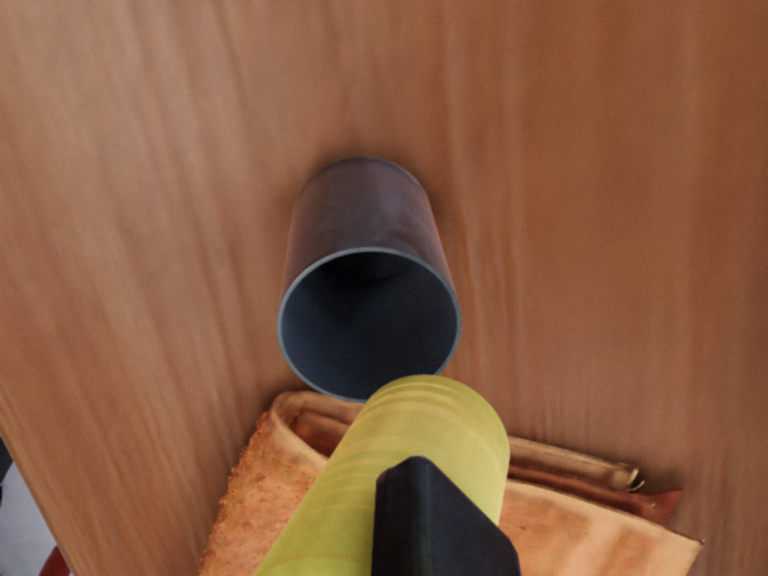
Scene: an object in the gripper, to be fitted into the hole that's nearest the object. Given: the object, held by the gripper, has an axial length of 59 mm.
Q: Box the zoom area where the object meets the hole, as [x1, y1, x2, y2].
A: [170, 126, 620, 576]
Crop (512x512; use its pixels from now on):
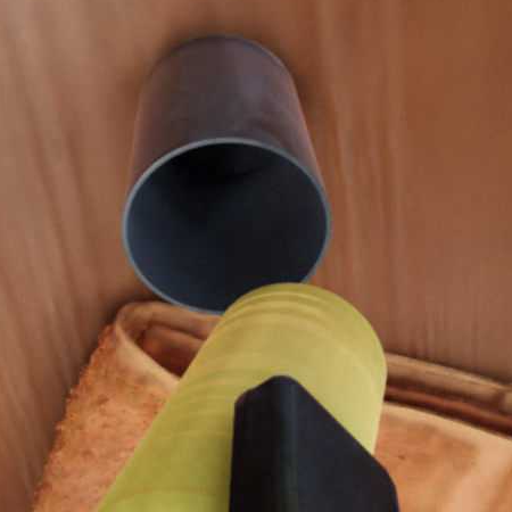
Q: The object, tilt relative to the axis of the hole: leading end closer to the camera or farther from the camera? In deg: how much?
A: 16 degrees farther
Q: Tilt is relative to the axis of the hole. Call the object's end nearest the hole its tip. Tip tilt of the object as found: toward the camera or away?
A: As found, the tip is tilted 16° away from the camera.
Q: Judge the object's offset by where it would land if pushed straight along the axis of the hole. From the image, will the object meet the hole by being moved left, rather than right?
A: Yes
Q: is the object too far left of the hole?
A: no
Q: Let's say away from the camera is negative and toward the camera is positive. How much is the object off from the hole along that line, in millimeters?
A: -1 mm
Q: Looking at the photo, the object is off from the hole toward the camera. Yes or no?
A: No
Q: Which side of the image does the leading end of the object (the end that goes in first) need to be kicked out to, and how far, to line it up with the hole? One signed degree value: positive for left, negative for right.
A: 16°
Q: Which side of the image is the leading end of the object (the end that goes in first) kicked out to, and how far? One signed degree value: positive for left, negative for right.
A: -16°
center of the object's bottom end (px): [296, 365]
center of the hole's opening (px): [227, 232]
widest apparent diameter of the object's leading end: 180 px
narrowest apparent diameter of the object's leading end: 156 px
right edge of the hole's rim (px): [326, 220]
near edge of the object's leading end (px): [294, 282]
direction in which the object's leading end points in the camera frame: [0.24, -0.26, 0.93]
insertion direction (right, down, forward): [-0.06, -0.49, 0.87]
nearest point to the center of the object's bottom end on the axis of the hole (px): [236, 367]
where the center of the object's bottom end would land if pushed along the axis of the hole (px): [274, 230]
